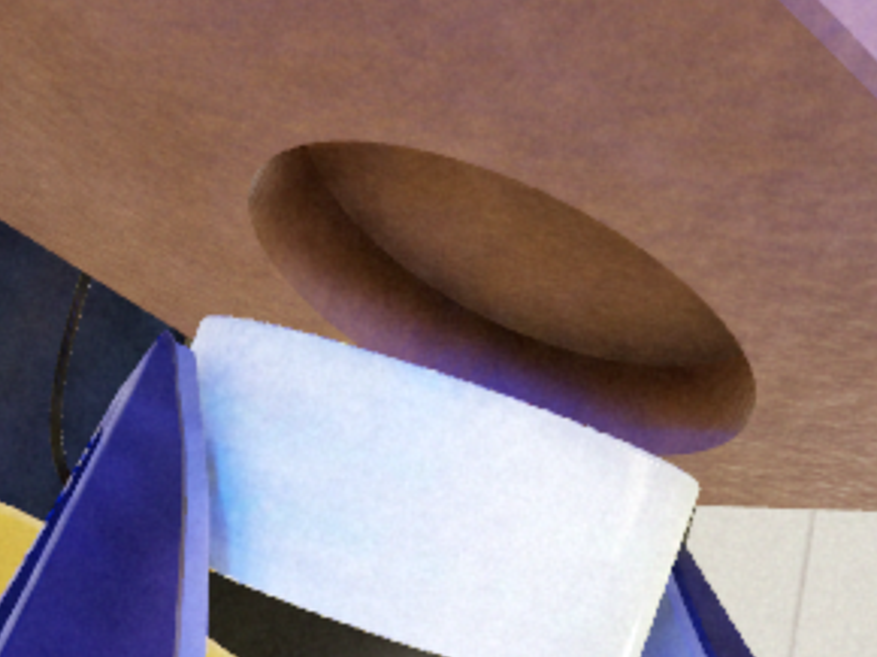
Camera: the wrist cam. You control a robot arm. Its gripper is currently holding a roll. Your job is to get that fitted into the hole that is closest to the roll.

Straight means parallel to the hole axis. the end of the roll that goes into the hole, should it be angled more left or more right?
right
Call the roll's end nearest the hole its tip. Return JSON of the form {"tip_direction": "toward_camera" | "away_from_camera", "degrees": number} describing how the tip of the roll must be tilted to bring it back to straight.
{"tip_direction": "away_from_camera", "degrees": 12}
